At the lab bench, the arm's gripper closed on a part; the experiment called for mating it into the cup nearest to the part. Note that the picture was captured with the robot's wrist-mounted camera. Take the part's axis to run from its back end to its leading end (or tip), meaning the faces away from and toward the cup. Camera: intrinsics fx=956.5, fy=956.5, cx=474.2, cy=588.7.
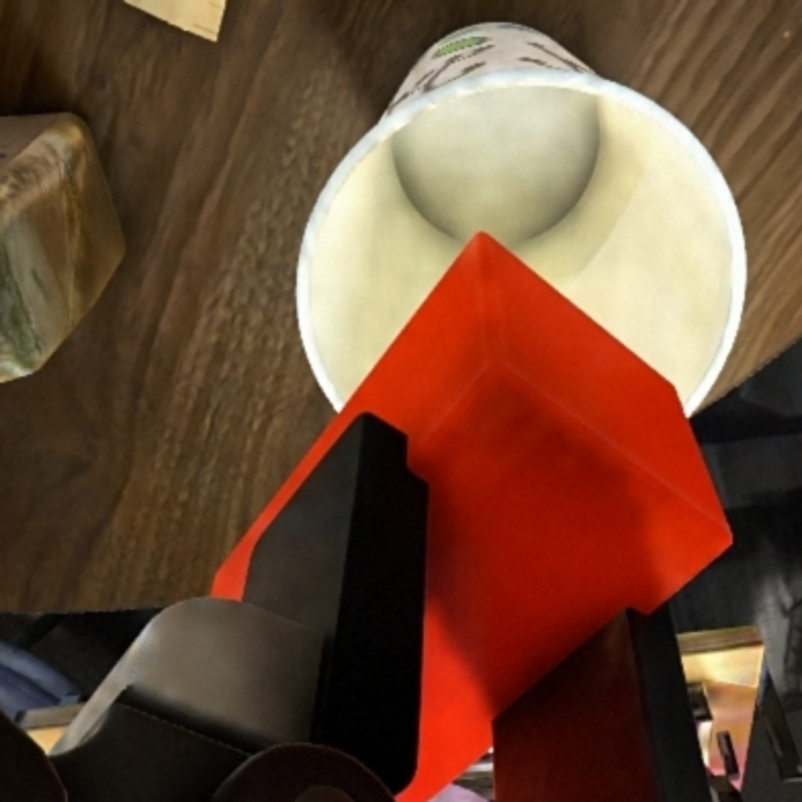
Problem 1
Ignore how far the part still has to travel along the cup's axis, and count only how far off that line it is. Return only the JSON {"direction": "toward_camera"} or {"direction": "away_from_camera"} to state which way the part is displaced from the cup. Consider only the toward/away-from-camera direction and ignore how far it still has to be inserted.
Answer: {"direction": "toward_camera"}
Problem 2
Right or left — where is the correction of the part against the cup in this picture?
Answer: Right
